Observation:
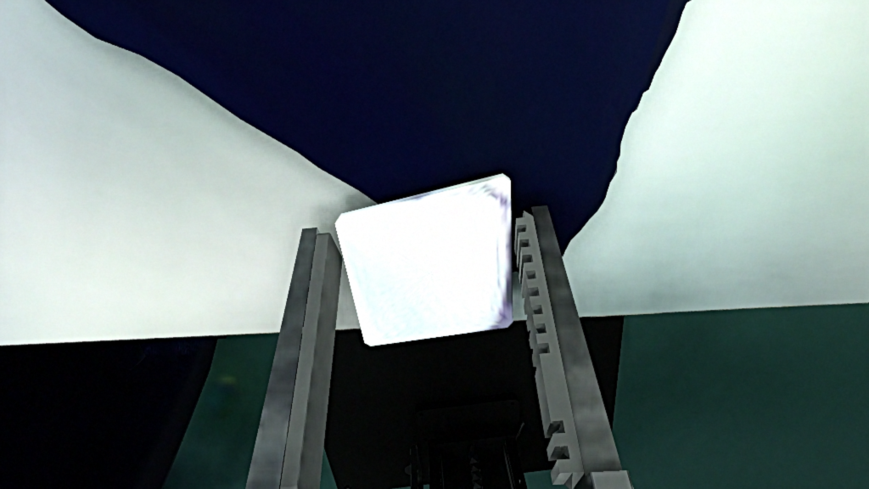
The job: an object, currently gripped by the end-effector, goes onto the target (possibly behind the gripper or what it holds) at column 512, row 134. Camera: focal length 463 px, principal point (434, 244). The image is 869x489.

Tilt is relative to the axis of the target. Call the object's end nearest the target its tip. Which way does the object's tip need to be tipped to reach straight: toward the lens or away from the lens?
Toward the lens, by 3°.

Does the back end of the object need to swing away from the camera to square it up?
Yes

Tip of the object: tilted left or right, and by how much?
Right by 3°

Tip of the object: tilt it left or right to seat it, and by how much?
Left by 3°

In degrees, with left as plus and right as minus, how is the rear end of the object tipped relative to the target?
+3°

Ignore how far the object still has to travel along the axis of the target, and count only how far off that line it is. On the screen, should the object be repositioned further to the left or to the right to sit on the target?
It should be repositioned further to the right.

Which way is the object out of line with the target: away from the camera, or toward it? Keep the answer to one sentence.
It is out of line away from the camera.
